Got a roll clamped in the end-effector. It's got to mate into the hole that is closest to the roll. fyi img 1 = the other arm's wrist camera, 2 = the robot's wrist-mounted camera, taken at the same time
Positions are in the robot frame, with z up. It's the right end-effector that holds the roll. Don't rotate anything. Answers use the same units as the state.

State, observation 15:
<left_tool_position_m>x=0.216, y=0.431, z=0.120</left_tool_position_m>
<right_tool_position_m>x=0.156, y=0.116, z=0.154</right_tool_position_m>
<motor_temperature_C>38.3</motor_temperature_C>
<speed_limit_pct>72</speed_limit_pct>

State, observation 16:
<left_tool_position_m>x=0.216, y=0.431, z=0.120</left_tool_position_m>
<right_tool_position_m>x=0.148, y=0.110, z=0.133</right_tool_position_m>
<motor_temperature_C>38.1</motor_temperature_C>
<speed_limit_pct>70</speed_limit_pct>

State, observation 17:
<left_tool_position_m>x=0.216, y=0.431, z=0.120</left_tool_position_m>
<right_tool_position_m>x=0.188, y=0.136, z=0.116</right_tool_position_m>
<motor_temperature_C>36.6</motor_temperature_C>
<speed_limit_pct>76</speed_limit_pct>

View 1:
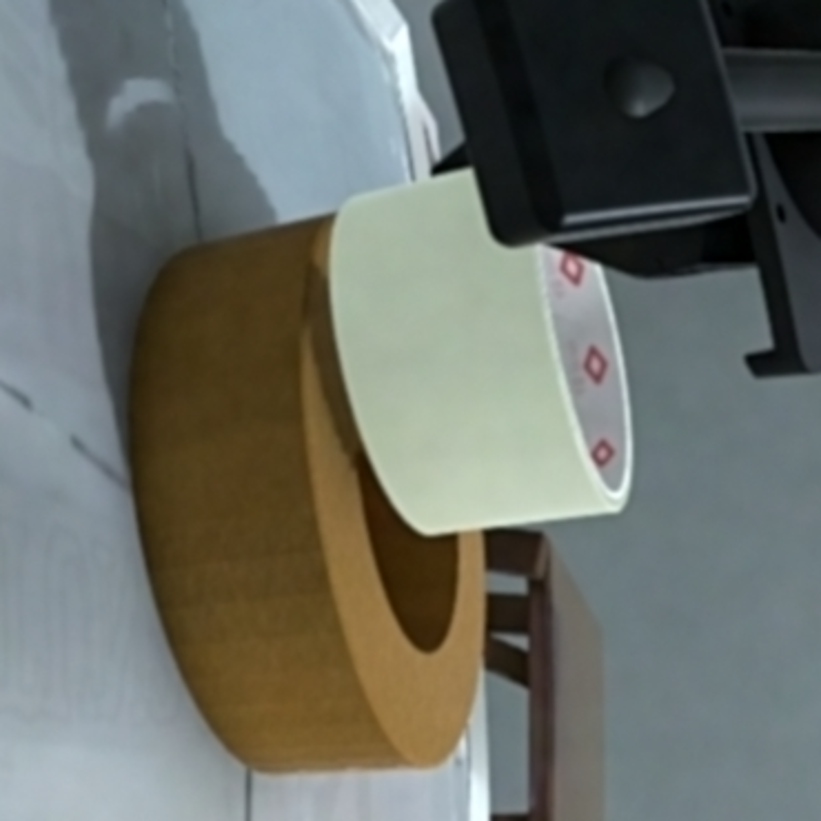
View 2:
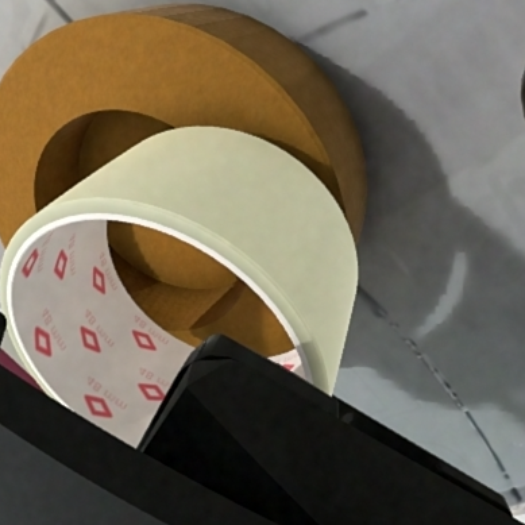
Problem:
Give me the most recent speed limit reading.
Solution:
76%
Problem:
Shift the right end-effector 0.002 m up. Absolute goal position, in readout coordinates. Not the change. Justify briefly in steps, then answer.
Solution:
Now at x=0.188, y=0.136, z=0.116
Move by x=0.000, y=0.000, z=0.002
x: 0.188 + 0.000 = 0.188
y: 0.136 + 0.000 = 0.136
z: 0.116 + 0.002 = 0.118
So: x=0.188, y=0.136, z=0.118
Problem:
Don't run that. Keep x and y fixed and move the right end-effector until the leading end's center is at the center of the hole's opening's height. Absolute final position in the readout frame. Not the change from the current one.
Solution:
x=0.188, y=0.136, z=0.108
